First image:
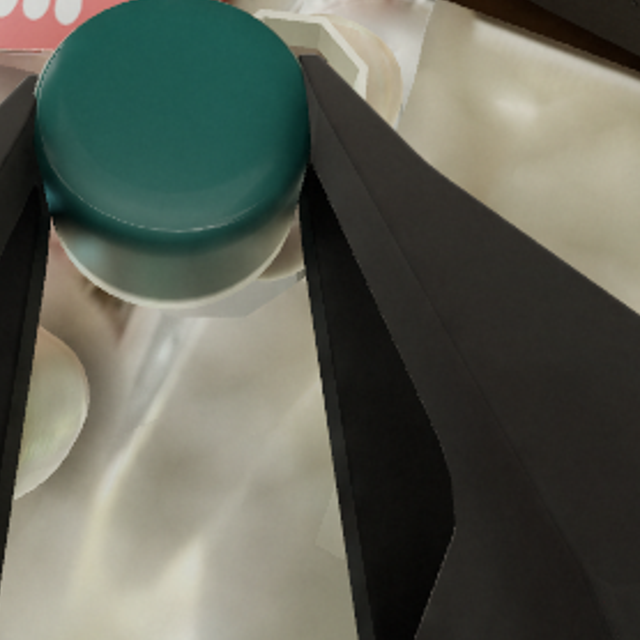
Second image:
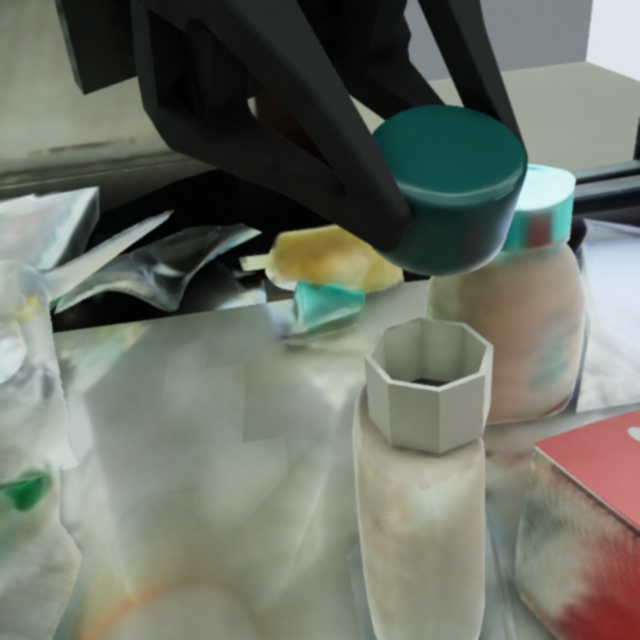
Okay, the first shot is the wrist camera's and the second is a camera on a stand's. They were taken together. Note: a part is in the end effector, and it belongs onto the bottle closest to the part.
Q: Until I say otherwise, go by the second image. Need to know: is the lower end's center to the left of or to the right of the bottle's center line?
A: Right

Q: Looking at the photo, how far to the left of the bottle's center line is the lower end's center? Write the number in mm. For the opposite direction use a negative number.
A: -1.3

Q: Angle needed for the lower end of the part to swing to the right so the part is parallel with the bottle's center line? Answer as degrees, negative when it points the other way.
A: 8

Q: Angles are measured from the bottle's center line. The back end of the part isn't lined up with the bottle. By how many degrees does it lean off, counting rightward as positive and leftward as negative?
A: +8°

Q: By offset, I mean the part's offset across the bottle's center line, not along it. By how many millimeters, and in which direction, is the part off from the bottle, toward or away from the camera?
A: 23.9 mm away from the camera

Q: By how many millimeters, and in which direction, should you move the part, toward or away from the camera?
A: 23.9 mm toward the camera

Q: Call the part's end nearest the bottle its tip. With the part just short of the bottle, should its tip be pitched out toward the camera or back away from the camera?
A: Out toward the camera

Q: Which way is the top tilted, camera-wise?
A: Toward the camera.
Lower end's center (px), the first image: (173, 179)
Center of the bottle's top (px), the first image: (284, 88)
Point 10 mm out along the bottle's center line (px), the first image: (283, 76)
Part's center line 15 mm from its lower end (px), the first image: (173, 126)
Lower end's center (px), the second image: (433, 221)
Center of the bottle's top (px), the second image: (428, 351)
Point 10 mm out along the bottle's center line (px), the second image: (428, 315)
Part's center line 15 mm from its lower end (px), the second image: (442, 174)
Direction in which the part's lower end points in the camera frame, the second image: [0.01, 0.60, 0.80]
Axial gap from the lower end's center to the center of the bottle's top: 22.3 mm
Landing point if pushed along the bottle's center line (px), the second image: (433, 299)
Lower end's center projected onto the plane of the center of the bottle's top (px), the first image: (190, 193)
